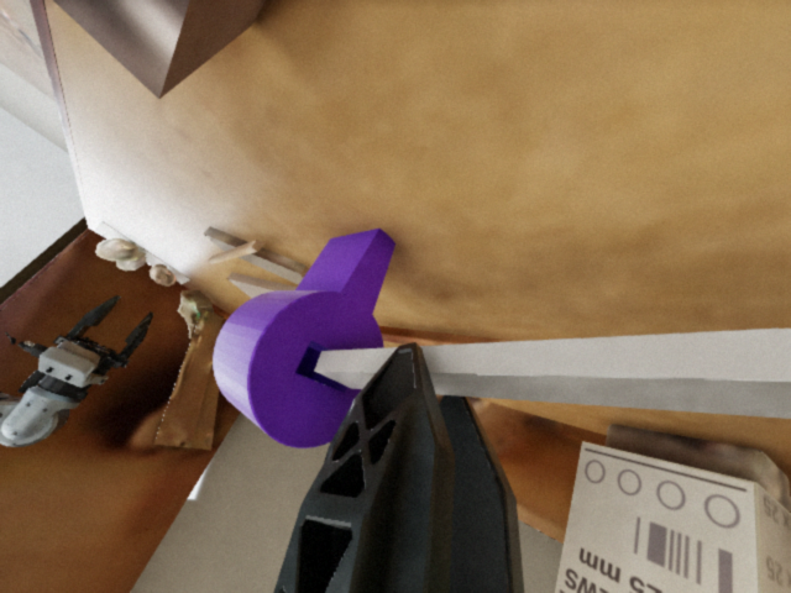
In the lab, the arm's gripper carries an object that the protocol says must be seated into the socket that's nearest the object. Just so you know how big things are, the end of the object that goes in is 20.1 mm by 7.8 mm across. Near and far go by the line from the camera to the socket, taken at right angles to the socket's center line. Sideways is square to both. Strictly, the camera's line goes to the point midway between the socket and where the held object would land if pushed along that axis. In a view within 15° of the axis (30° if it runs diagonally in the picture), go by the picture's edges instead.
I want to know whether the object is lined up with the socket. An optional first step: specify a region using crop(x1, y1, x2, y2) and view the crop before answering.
crop(230, 290, 520, 580)
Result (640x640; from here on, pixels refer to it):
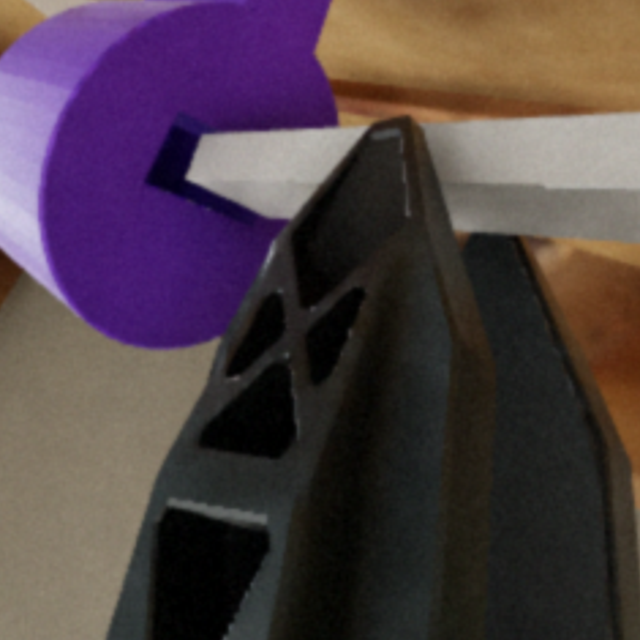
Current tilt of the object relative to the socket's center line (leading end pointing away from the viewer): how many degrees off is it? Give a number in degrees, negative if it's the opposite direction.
-1.2
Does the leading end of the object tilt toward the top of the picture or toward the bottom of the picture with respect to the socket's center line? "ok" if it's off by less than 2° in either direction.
down
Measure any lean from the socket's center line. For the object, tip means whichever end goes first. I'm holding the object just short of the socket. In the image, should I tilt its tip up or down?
Up
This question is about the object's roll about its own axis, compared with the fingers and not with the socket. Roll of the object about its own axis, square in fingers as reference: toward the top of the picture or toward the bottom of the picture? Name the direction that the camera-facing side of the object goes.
down
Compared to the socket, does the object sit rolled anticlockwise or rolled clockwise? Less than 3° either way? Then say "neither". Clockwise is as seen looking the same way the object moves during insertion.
neither
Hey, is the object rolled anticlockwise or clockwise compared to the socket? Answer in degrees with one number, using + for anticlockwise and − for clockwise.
-1.1
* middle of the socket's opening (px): [218, 171]
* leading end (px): [235, 177]
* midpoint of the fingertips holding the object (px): [450, 164]
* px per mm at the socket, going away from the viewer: 4.6
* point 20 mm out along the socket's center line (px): [287, 195]
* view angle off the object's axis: 38.9°
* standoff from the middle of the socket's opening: 5.1 mm
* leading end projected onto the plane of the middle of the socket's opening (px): [219, 171]
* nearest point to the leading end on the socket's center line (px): [234, 177]
